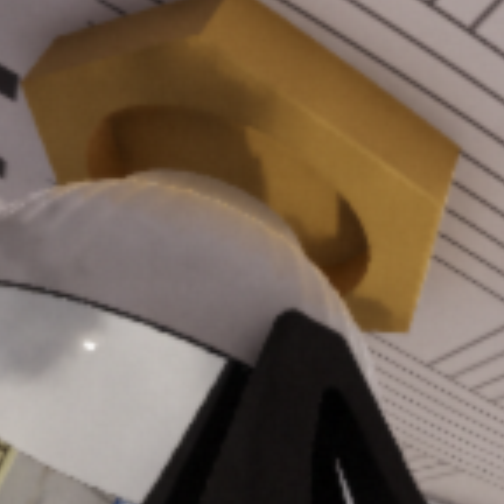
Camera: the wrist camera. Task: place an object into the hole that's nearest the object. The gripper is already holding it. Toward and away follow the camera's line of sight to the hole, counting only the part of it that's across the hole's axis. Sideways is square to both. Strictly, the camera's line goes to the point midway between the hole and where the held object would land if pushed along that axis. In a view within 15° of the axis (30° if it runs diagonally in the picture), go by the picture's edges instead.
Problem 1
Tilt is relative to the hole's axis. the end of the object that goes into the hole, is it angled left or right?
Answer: left

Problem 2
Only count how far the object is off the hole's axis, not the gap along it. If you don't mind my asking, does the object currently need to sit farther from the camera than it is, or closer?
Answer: farther

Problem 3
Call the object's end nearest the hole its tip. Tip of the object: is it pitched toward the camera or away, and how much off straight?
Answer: Away, 5.5°
